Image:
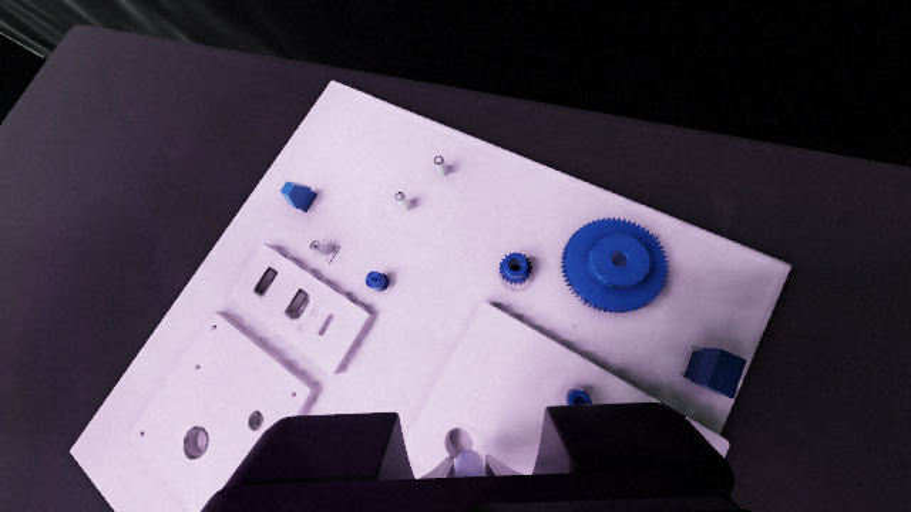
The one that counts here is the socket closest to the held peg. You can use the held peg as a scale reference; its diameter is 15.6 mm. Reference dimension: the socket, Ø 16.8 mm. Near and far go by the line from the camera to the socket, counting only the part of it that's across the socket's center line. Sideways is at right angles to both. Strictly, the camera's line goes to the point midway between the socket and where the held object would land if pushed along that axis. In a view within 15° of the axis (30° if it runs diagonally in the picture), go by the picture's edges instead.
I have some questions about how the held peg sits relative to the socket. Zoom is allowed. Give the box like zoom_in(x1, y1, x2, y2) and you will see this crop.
zoom_in(400, 362, 550, 512)
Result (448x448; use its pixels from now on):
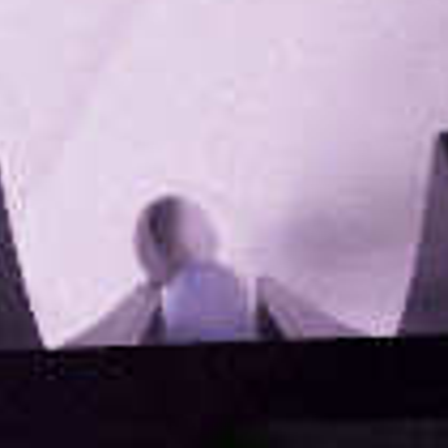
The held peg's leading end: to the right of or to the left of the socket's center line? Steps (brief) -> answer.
Leading end at (208, 313), socket at (175, 242)
Gap along the axis ≈ 24.2 mm
Pushed straight in, it lands at (225, 260)
Its miss has a component of 53.5 px right
Scale that way ≈ 5.27 px/mm
Offset = 53.5 / 5.27 = 10.2 mm
=> Right
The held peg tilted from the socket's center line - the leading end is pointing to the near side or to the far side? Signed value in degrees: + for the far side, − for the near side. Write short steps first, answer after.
If it were straight, the held peg would be seen about 23° from end-on
It's seen about 13° from end-on
Its tail end leans 23 - 13 = 10° to the near side, so its leading end points to the far side
=> 10
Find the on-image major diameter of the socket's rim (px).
96
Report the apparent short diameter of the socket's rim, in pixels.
82
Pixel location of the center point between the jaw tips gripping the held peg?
(204, 303)
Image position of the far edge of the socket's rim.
(158, 285)
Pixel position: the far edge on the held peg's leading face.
(190, 363)
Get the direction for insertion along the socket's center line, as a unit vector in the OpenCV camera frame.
[0.18, 0.24, 0.95]
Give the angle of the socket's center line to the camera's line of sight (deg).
20
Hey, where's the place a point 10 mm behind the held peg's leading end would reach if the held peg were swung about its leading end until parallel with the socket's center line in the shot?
(200, 340)
